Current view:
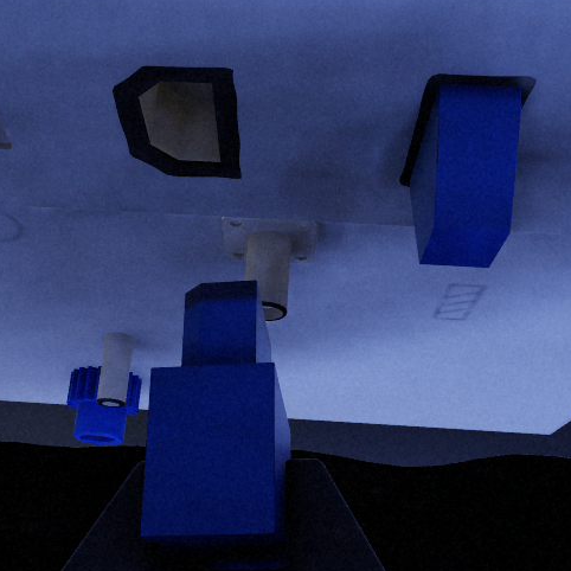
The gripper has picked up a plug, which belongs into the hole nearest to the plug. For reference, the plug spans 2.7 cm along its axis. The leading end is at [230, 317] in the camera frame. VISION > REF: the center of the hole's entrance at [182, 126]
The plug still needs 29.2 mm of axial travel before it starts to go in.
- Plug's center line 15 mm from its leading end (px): [227, 443]
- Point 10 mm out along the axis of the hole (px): [174, 191]
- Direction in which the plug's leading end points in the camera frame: [0.00, -0.91, 0.42]
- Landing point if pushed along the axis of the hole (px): [248, 105]
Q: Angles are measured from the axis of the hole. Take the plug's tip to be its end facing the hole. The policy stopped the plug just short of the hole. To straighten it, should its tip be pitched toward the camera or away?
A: Its tip should be pitched toward the camera.
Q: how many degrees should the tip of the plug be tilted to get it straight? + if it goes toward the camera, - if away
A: +5°
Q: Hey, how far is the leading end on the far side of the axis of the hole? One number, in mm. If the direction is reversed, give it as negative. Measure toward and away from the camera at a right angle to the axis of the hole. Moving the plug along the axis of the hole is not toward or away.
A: -6.2
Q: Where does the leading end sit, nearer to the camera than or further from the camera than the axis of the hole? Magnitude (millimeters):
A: 6.2 mm nearer
